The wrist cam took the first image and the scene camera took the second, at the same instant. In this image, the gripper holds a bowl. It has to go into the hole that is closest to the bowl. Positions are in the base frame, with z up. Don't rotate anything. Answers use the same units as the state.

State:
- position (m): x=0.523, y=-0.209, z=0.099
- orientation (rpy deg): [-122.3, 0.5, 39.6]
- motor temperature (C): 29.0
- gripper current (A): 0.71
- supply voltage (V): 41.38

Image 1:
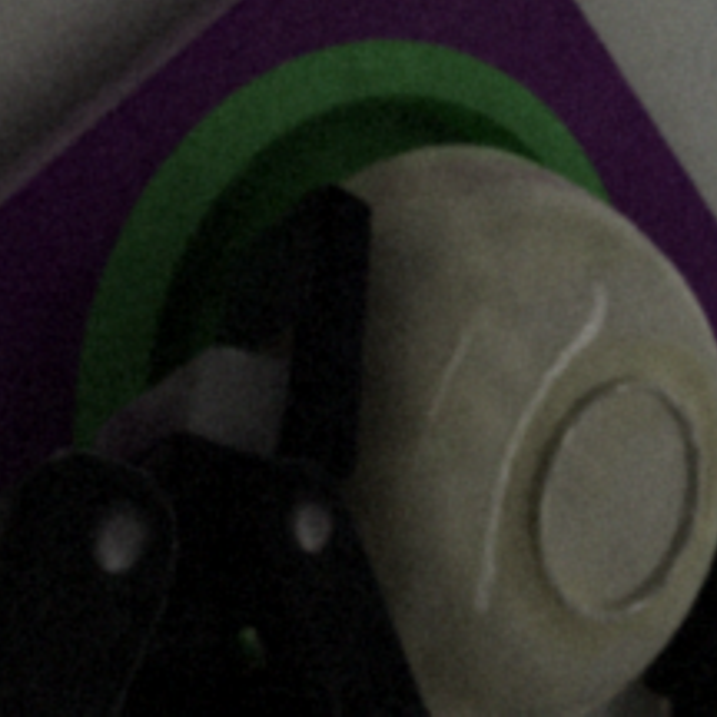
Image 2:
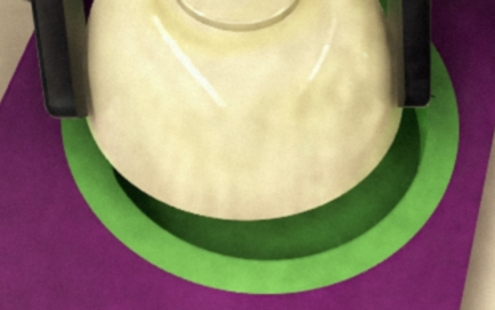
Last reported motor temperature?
29.0 C
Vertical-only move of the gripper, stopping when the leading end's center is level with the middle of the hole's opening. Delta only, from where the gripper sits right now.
x=0.000, y=0.000, z=-0.006
